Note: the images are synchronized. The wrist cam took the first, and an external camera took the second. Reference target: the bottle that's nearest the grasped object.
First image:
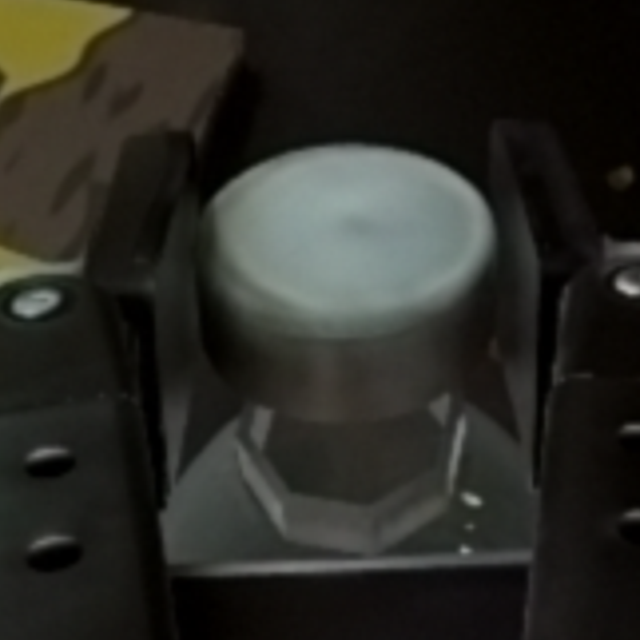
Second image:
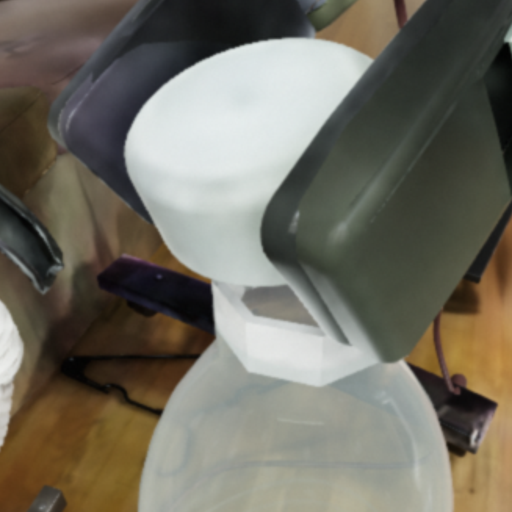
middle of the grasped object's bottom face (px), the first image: (348, 319)
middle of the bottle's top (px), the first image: (350, 414)
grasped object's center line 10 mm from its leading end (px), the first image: (344, 241)
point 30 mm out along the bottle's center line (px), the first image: (340, 247)
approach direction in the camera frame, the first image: [-0.01, 0.65, 0.76]
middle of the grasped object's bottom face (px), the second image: (282, 189)
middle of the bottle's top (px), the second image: (305, 271)
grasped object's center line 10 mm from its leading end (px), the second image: (257, 118)
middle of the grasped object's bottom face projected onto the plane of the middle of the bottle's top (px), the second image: (286, 281)
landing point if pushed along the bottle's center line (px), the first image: (352, 387)

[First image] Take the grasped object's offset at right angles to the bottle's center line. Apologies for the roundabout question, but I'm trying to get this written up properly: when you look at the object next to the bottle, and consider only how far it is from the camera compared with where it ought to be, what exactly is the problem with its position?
It's too far from the camera

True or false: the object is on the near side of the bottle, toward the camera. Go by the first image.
False

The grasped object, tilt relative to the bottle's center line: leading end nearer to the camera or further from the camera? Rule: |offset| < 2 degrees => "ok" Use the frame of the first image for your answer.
nearer

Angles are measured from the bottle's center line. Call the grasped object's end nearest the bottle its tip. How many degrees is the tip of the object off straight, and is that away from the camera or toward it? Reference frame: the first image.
16°, toward the camera

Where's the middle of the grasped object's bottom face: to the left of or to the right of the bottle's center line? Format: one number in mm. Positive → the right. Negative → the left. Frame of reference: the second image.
-2

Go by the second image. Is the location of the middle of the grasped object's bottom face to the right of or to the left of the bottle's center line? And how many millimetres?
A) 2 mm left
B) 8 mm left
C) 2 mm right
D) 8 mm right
A

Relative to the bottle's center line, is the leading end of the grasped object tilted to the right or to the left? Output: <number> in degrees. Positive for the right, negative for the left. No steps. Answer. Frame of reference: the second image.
11
